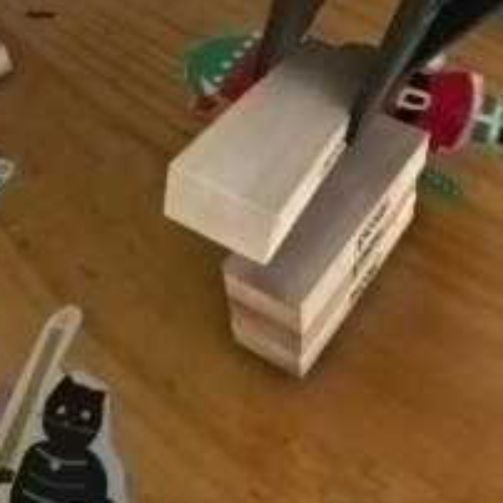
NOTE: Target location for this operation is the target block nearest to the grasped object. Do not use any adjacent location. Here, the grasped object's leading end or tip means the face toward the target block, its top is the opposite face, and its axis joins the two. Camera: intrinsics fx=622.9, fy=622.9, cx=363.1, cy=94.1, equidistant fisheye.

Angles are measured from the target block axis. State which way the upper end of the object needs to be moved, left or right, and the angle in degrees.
Left, 14 degrees

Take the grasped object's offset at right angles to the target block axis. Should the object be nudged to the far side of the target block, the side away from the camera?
Yes

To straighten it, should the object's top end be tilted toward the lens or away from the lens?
Toward the lens, 7 degrees.

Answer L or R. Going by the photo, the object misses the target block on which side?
L

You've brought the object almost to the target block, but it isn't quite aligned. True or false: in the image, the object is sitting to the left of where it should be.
True

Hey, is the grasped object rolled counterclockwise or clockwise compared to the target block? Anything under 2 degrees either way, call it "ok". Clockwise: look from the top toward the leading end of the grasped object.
Counterclockwise

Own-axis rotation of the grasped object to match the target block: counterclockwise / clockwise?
Clockwise
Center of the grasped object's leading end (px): (283, 152)
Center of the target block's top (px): (336, 191)
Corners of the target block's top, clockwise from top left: (362, 103), (432, 131), (301, 309), (217, 263)
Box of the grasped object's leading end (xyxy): [160, 75, 370, 268]
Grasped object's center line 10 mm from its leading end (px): (292, 120)
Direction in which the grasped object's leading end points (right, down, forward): [-0.29, 0.82, 0.49]
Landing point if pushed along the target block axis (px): (285, 207)
